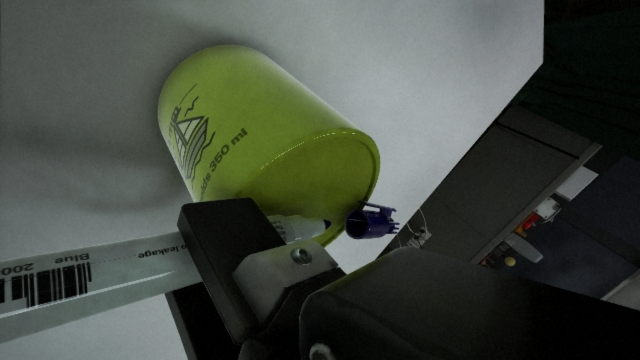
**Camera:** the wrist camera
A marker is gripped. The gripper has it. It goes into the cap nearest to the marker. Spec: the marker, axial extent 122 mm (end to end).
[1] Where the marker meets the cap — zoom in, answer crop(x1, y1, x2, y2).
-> crop(270, 180, 380, 290)
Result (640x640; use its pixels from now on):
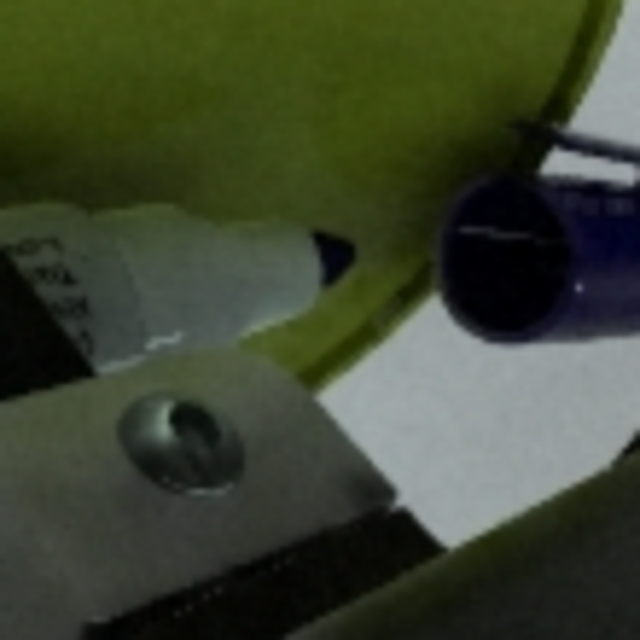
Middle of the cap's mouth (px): (502, 256)
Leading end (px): (350, 252)
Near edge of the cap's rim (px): (568, 258)
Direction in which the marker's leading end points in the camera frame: [0.67, -0.03, 0.74]
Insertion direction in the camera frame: [0.63, 0.14, 0.77]
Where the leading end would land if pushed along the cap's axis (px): (505, 256)
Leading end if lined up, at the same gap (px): (347, 252)
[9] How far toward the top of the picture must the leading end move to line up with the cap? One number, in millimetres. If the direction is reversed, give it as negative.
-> -0.1
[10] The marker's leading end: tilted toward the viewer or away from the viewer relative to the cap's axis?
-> Toward
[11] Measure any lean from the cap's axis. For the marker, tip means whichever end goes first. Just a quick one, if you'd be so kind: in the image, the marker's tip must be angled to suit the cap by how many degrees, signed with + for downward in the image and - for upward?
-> +9.5°
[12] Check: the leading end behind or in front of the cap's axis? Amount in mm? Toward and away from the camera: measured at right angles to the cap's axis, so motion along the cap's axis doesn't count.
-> 0.3 mm in front
